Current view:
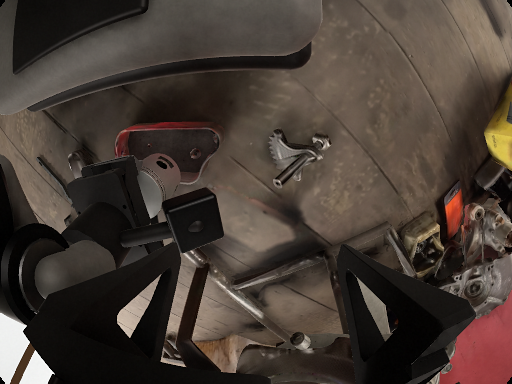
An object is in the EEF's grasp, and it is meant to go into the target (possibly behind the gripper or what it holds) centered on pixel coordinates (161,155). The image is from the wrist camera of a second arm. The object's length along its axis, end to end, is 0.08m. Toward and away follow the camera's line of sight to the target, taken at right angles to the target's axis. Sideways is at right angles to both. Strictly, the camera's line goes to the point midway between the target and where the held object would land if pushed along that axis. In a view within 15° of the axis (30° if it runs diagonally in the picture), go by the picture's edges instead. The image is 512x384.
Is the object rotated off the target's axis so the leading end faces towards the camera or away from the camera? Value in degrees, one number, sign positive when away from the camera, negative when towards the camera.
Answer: 3

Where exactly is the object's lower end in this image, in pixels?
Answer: (160, 175)

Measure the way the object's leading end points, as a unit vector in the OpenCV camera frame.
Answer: [-0.01, -0.40, 0.91]

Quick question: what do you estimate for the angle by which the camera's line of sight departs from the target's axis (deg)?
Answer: 30 degrees

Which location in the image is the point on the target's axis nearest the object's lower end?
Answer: (154, 160)

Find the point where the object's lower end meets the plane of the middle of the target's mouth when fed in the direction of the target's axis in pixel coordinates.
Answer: (166, 168)
